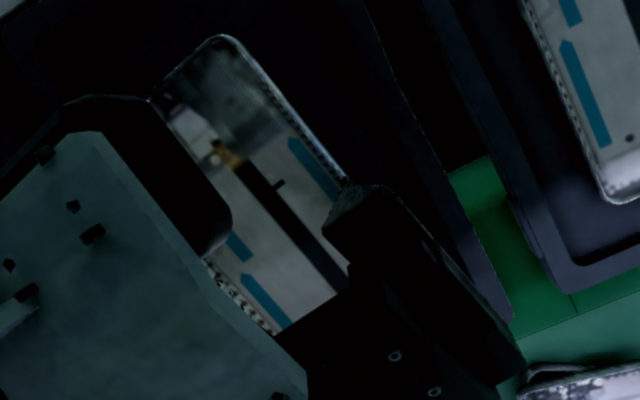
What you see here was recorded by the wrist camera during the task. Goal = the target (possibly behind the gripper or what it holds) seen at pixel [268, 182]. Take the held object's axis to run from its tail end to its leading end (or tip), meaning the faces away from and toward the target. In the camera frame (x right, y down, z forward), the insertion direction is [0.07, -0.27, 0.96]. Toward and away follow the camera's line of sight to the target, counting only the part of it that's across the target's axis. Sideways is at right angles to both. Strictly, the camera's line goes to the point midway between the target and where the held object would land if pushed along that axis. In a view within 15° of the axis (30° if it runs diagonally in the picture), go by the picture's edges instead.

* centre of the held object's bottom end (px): (290, 240)
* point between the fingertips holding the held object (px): (289, 241)
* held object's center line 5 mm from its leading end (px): (288, 245)
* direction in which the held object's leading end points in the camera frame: [0.10, -0.32, 0.94]
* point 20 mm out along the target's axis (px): (261, 193)
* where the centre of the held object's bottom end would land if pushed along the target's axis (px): (300, 214)
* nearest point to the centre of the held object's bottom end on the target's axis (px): (253, 204)
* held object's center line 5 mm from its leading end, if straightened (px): (288, 245)

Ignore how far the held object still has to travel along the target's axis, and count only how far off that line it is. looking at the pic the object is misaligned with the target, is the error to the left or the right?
to the right

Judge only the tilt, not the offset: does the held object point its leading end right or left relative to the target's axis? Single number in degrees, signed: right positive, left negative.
0

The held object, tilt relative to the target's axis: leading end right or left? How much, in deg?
0°

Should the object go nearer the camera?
Yes

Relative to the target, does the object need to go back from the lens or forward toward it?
Forward toward the lens, 7 mm.

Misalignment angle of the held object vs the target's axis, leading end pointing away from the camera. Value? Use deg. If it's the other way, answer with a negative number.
-4

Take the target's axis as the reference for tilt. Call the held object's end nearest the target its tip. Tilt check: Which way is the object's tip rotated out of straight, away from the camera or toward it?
The tip is rotated 4° toward the camera.

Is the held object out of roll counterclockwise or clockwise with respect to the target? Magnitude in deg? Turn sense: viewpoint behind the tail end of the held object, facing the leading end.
counterclockwise, 10°

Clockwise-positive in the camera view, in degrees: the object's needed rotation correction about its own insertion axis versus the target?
10°
